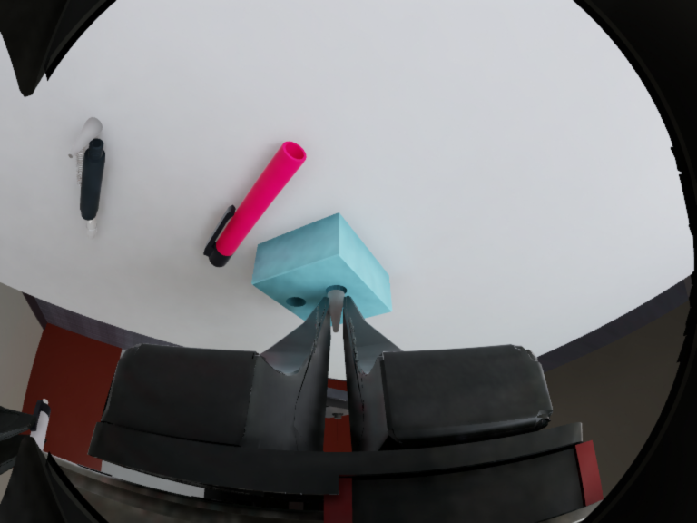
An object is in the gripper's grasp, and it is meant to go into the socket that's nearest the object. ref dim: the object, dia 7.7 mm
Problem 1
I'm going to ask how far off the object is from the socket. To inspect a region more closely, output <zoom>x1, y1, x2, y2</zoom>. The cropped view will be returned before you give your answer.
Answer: <zoom>300, 260, 400, 360</zoom>
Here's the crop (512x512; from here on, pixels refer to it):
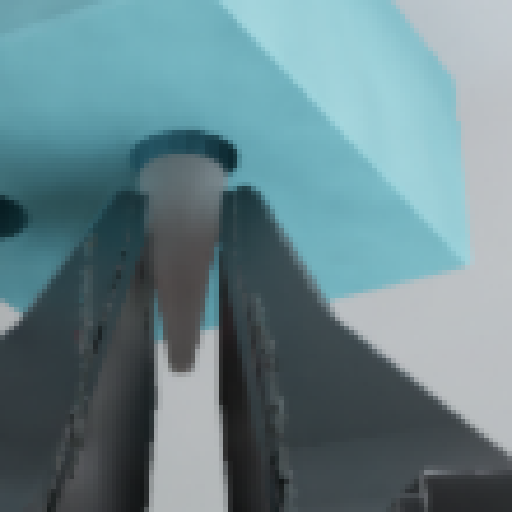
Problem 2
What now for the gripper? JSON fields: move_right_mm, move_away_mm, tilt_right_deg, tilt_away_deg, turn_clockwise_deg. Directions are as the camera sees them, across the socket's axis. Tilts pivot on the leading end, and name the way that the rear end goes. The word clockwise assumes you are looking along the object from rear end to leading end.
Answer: {"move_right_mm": 0.1, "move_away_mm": 0.0, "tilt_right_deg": 0, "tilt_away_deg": 3, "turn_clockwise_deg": 0}
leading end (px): x=182, y=177
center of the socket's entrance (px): x=184, y=158
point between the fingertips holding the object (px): x=180, y=173
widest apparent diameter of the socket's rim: 110 px
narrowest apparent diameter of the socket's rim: 55 px
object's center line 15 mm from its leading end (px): x=182, y=326
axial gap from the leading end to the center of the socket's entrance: 2 mm
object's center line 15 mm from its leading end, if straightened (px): x=183, y=330
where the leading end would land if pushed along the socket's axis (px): x=182, y=158
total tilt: 3°
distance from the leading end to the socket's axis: 0 mm
